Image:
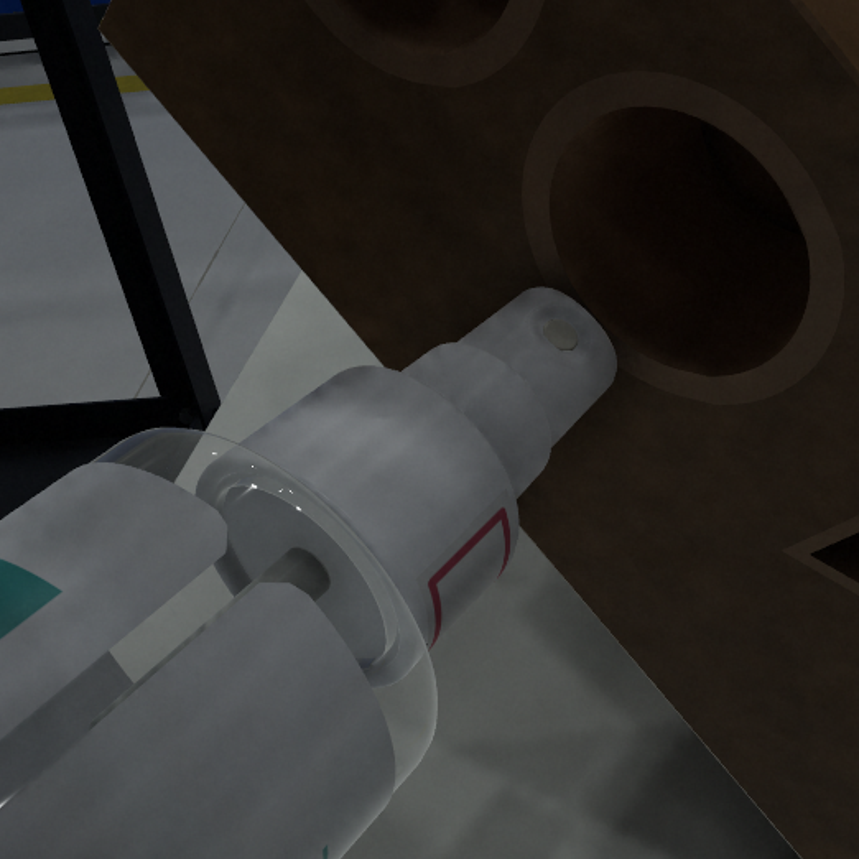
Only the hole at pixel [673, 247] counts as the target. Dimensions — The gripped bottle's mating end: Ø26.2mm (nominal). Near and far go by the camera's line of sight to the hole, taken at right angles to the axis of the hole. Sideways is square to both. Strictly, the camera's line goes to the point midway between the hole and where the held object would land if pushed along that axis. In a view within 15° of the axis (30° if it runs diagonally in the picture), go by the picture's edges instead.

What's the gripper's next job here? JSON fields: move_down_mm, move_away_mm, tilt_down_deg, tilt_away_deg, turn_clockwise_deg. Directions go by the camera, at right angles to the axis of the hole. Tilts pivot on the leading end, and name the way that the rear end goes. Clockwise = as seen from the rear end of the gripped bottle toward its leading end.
{"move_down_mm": 0.3, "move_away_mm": -19.5, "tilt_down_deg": 0, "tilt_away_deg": -1, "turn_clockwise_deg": 0}
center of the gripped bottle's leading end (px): (566, 339)
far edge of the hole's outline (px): (595, 317)
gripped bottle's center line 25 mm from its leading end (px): (431, 459)
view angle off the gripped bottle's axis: 48°
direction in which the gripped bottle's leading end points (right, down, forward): [0.52, -0.50, 0.69]
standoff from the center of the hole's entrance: 2.3 mm
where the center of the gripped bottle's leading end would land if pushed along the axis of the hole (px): (577, 329)
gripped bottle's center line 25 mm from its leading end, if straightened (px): (432, 458)
